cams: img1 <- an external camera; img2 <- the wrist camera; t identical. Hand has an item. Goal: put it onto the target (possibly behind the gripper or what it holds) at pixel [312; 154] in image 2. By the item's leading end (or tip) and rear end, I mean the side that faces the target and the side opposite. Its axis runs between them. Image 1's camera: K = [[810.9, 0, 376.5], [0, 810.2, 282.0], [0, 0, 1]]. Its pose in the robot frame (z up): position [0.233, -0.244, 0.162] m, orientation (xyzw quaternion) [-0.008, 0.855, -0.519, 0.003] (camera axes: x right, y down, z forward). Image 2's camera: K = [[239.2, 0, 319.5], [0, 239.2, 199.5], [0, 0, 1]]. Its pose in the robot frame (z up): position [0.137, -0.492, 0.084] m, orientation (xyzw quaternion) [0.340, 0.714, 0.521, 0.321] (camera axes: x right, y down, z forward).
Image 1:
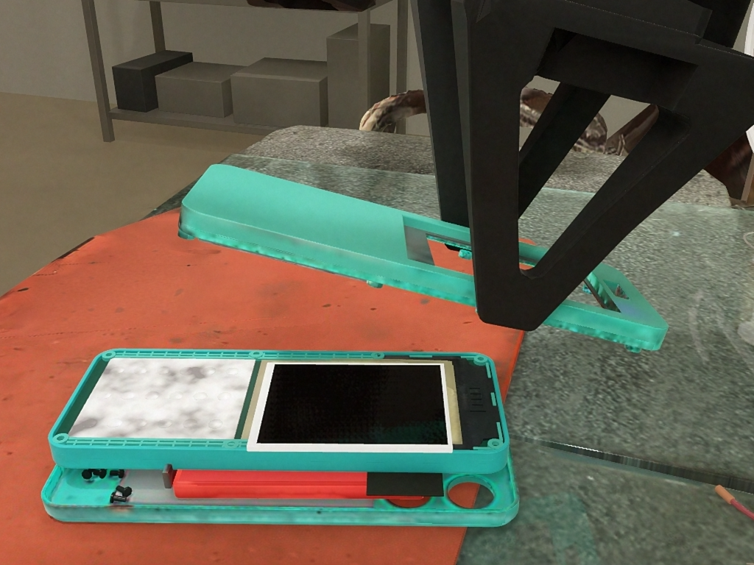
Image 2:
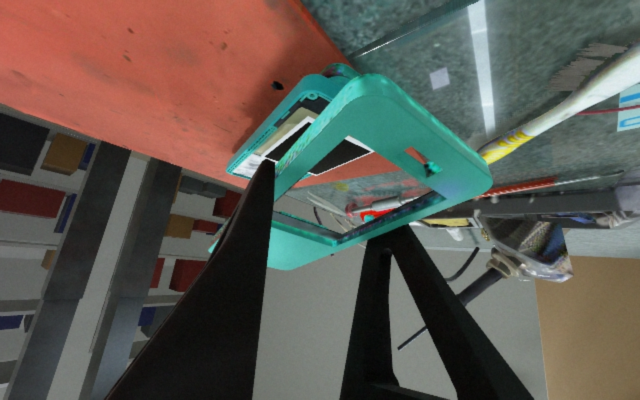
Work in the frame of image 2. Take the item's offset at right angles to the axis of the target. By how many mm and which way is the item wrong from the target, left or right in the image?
1.5 mm left
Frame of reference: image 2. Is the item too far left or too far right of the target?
left
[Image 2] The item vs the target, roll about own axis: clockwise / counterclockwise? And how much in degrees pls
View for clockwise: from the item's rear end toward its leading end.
counterclockwise, 1 degree
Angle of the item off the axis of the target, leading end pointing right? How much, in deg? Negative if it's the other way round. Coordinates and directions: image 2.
-1
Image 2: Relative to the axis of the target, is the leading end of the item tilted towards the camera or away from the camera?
away
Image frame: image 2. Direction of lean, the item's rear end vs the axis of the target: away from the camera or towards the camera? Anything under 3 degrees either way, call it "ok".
towards
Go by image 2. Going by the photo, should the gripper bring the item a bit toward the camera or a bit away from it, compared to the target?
A bit away from the camera, 19.3 mm.
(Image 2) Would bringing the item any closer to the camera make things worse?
Yes
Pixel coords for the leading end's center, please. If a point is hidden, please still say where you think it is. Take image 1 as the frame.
(411, 267)
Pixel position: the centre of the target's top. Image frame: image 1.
(352, 401)
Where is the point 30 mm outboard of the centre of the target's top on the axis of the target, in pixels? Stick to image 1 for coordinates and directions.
(351, 308)
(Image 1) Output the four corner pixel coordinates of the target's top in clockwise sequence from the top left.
(266, 360), (444, 362), (453, 448), (244, 446)
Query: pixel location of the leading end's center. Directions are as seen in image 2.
(302, 213)
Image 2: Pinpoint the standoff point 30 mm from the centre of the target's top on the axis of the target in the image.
(306, 207)
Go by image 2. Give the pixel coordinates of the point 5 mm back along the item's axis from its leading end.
(301, 223)
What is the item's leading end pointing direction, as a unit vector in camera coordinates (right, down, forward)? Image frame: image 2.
[0.06, -0.85, 0.52]
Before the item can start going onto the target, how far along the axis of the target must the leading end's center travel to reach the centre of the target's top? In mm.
36.9 mm
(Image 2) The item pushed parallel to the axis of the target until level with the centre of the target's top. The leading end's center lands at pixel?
(312, 137)
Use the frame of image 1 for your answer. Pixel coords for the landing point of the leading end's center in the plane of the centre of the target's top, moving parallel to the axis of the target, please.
(408, 380)
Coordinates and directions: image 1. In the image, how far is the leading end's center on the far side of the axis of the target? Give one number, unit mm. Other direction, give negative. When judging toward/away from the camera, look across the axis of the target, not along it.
10.6
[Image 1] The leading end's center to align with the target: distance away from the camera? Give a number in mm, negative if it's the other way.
-10.6
